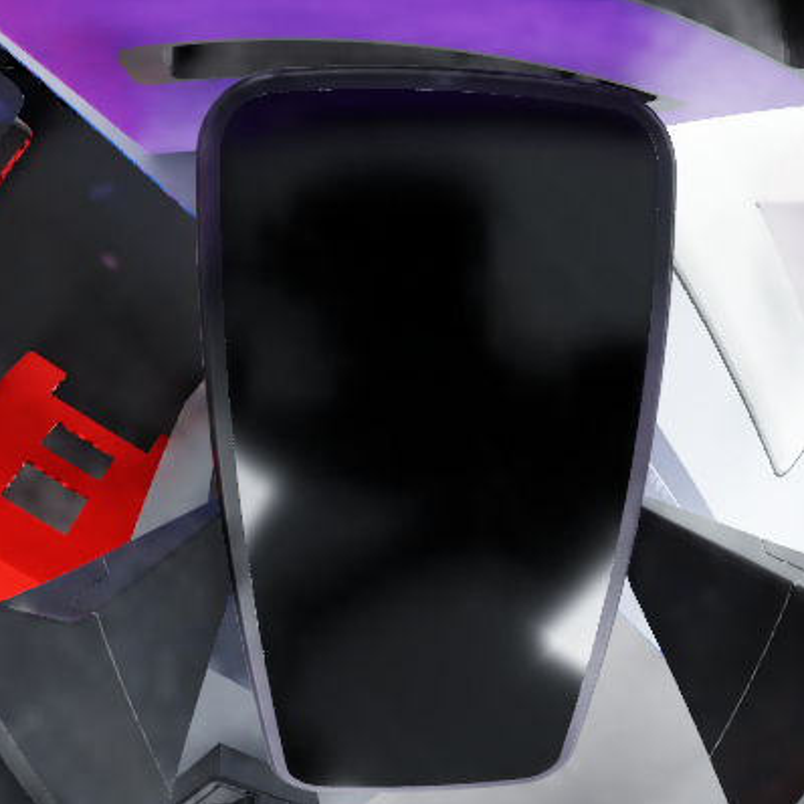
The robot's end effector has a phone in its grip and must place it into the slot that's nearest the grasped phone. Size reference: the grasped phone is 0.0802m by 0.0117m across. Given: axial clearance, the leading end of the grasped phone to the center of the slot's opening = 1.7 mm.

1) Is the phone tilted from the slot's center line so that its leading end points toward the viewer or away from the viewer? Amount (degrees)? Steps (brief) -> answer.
Leading end at [445, 73]
50 mm back along its center line: [441, 365]
If it were straight, that would be at [442, 365]
The difference has a component of 0.5 px toward the viewer
At about 1.26 px/mm, that's 0.5 / 1.26 = 0.4 mm
Its rear end leans asin(0.4 / 50) = 0° that way
Final answer: 0°
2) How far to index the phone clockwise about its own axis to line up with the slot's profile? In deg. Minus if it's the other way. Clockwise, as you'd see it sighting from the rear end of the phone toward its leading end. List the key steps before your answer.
Across its leading end, its midline runs from [245, 78] to [631, 96]
Matched to the slot, that would run from [239, 65] to [611, 104]
So it's rolled about 12° anticlockwise
Final answer: 12
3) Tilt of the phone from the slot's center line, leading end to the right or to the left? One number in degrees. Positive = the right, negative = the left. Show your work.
Leading end at [445, 73]
50 mm back along its center line: [441, 365]
If it were straight, that would be at [442, 365]
The difference has a component of 1.2 px to the left
At about 5.87 px/mm, that's 1.2 / 5.87 = 0.2 mm
Its rear end leans asin(0.2 / 50) = 0° that way
Final answer: 0
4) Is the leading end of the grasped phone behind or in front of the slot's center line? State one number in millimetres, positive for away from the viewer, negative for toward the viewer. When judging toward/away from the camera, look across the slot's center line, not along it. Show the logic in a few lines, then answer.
Leading end at [445, 73], slot at [429, 66]
Gap along the axis ≈ 1.7 mm
Pushed straight in, it lands at [445, 64]
Its miss has a component of 2.1 px toward the viewer
Scale that way ≈ 1.84 px/mm
Offset = 2.1 / 1.84 = 1.1 mm
Final answer: -1.1
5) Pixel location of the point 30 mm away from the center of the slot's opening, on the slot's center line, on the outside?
[428, 236]
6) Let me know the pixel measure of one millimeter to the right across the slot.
6.0
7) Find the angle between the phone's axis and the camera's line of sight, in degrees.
71
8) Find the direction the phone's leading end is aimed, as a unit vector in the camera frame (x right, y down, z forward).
[0.01, -0.94, -0.33]
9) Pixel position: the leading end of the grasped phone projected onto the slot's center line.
[429, 75]
